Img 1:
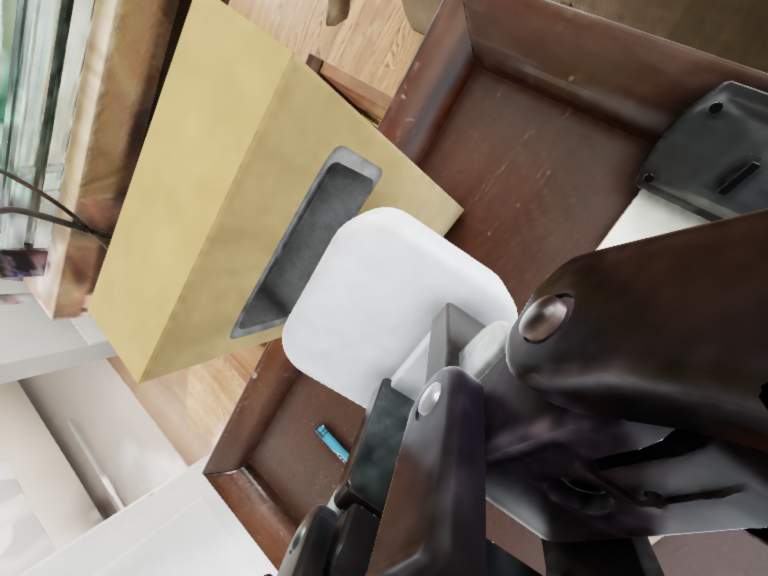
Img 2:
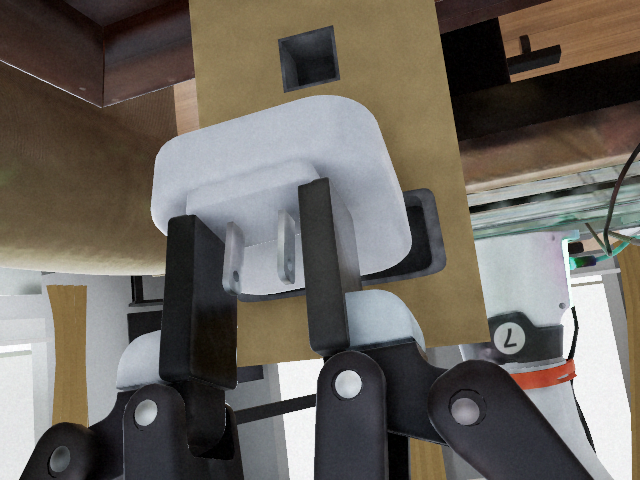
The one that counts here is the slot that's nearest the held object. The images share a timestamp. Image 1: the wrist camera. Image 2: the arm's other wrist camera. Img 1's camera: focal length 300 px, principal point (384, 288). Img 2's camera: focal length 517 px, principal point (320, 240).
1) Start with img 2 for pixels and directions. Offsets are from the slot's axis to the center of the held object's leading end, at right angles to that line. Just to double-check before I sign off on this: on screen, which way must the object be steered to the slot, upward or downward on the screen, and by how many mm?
Upward, 3.7 mm
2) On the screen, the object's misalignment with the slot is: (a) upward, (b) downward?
(b) downward
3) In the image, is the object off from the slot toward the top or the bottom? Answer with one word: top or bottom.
bottom
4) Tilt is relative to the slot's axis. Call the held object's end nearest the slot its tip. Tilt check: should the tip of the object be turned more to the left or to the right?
left
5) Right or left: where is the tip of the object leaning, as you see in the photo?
right
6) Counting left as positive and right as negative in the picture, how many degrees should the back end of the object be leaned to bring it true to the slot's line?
-5°
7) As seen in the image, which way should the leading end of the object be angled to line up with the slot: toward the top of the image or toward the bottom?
top
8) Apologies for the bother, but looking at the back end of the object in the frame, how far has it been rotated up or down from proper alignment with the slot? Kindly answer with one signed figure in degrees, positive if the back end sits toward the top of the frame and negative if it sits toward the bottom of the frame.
+19°
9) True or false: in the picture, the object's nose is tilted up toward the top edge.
False
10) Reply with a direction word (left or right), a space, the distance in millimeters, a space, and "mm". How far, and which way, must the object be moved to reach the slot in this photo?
right 0.6 mm
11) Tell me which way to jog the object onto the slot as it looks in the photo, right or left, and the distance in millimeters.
Right, 0.6 millimeters
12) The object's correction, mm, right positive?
0.6 mm
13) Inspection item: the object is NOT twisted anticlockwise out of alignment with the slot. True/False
False
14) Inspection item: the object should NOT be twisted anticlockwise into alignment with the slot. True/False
True
